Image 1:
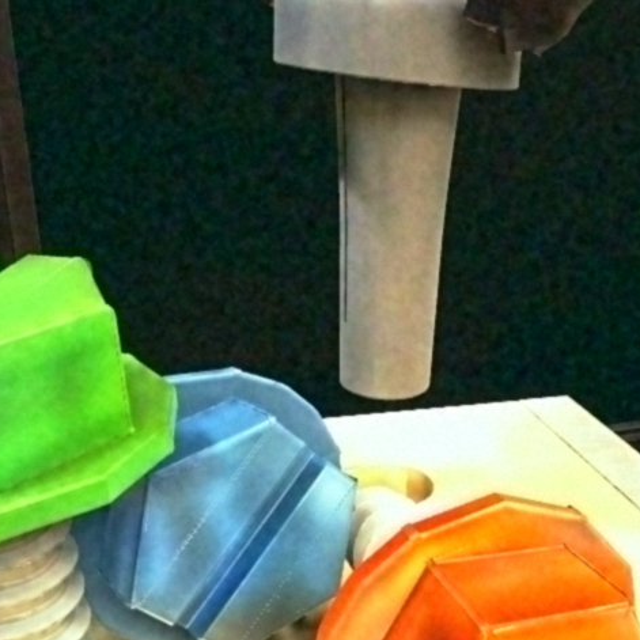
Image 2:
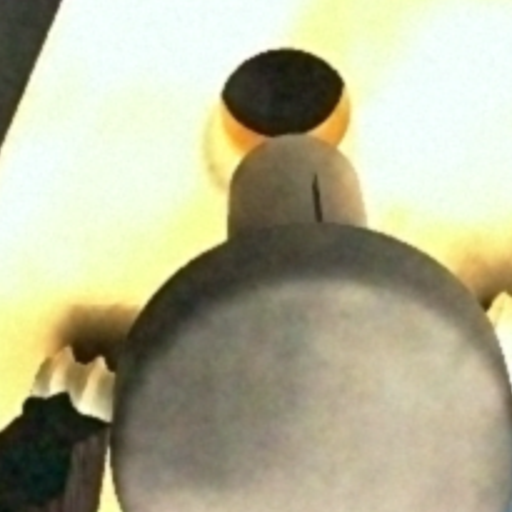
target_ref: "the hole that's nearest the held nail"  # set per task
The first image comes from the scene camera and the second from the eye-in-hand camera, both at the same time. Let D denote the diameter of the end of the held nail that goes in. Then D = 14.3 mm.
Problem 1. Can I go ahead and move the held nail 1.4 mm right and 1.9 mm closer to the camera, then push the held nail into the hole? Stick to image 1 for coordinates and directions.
Not yet. That move goes the wrong way. Move the held nail 1.4 mm right and 1.9 mm farther from the camera. Then guide it straight in.
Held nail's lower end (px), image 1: [384, 383]
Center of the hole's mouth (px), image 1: [388, 484]
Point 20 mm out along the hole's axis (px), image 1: [393, 375]
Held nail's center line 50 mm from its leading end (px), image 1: [400, 37]
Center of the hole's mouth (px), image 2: [284, 111]
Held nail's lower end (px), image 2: [294, 194]
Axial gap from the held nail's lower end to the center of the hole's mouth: 19.4 mm
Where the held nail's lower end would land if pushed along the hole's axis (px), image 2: [288, 130]
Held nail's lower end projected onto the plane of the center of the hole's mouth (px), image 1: [379, 489]
